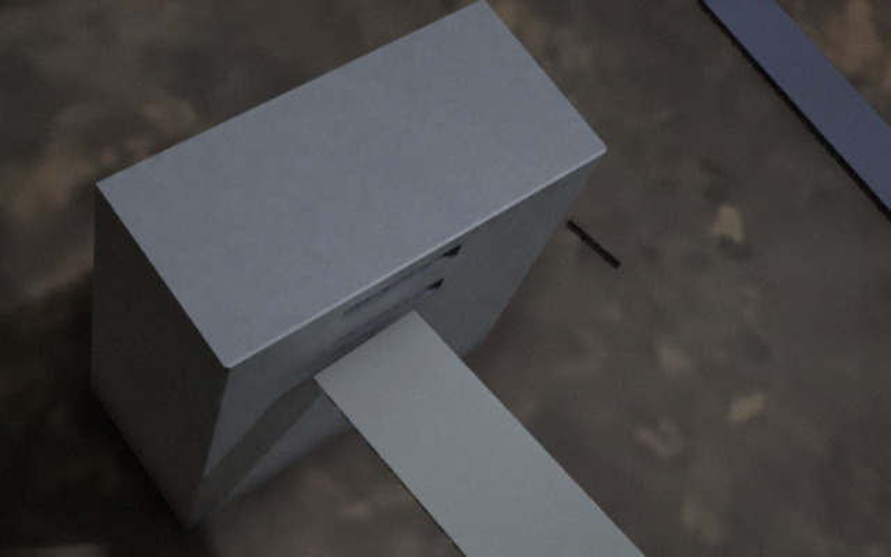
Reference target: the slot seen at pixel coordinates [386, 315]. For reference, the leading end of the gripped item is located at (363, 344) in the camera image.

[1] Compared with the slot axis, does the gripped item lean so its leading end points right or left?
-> left

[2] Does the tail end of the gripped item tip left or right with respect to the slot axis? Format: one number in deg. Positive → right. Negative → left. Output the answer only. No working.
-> 5
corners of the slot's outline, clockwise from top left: (330, 344), (445, 276), (439, 288), (326, 355)

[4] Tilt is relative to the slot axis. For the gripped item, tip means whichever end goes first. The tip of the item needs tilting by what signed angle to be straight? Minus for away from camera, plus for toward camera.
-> +15°

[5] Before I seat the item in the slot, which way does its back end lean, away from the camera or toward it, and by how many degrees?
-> Toward the camera, by 15 degrees.

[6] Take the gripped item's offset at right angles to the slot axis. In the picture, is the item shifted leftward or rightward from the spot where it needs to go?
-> It's shifted leftward.

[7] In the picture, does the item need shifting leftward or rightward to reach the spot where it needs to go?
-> It needs shifting rightward.
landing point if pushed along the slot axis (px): (356, 334)
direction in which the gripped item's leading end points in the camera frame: [-0.62, -0.63, 0.47]

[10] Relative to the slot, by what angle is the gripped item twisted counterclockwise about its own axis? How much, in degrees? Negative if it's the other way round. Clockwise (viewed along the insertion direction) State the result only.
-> 8

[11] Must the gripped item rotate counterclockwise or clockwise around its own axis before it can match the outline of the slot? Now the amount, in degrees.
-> clockwise, 8 degrees
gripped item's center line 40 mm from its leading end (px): (518, 515)
